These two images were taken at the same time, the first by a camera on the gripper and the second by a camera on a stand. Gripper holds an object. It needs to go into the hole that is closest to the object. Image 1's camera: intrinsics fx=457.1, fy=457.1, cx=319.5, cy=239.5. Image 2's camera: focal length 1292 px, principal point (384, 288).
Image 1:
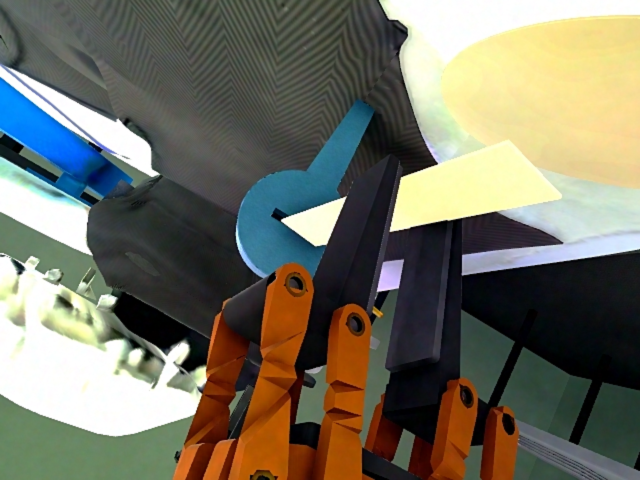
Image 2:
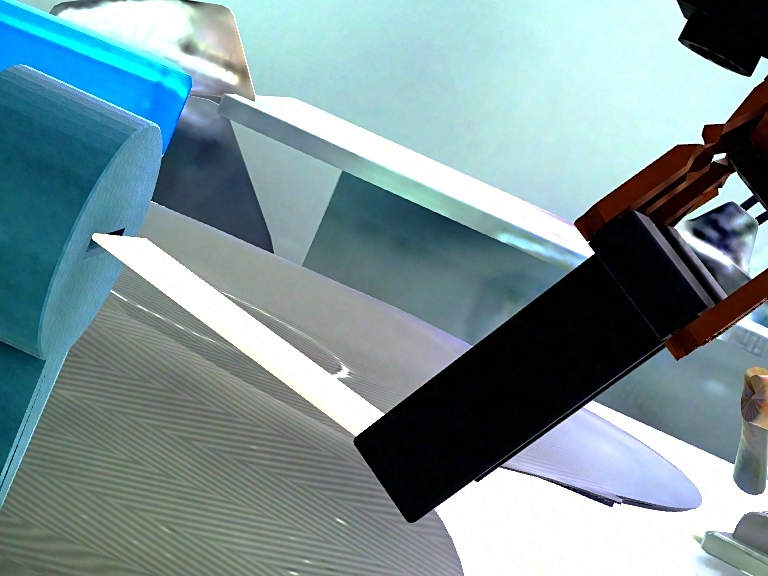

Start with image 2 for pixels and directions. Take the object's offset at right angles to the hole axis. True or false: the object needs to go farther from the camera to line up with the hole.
True
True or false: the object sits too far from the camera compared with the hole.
False
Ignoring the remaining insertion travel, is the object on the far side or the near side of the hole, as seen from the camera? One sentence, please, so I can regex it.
It is on the near side.
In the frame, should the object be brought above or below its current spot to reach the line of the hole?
Below
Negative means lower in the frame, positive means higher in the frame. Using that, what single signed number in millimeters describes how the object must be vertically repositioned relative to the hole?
-2.6 mm
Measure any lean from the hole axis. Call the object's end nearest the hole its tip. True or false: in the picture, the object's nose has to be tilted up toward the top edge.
False
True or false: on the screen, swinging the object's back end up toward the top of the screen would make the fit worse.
False
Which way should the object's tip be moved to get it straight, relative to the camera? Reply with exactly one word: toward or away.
toward
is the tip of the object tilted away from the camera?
yes
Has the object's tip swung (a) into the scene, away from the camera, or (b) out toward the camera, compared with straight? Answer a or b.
a
